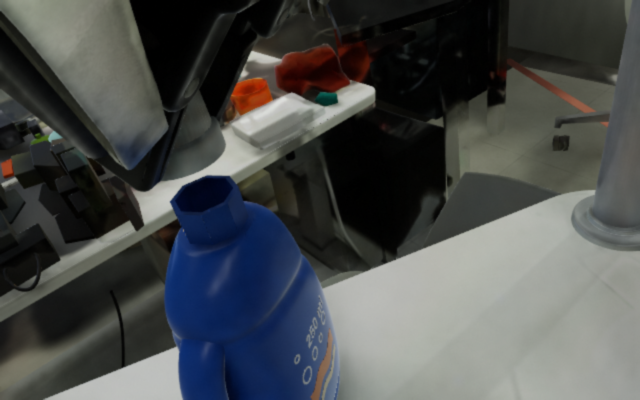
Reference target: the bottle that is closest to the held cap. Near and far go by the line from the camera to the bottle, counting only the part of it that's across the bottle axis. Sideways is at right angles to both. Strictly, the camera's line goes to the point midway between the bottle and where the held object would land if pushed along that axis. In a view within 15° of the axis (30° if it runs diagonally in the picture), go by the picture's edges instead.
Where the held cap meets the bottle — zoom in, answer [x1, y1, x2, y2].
[100, 100, 280, 280]
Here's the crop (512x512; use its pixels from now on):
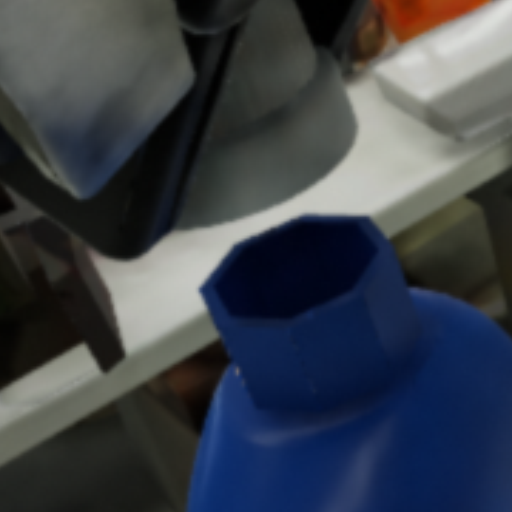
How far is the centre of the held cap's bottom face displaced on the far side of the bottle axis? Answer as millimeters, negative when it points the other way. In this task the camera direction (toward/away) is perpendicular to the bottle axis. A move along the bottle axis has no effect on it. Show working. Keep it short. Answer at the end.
Bottom at [234, 162], bottle at [295, 268]
Gap along the axis ≈ 10.9 mm
Pushed straight on, it lands at [270, 251]
Its miss has a component of 24.8 px away from the camera
Scale that way ≈ 5.11 px/mm
Offset = 24.8 / 5.11 = 4.9 mm
Answer: 4.9
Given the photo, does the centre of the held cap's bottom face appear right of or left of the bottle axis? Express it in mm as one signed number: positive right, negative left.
-1.7
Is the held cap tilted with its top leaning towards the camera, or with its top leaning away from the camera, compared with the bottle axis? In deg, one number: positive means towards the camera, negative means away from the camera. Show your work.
If it were straight, the held cap would be seen about 63° from end-on
It's seen about 63° from end-on
Its top leans 63 - 63 = 0°
Answer: 0
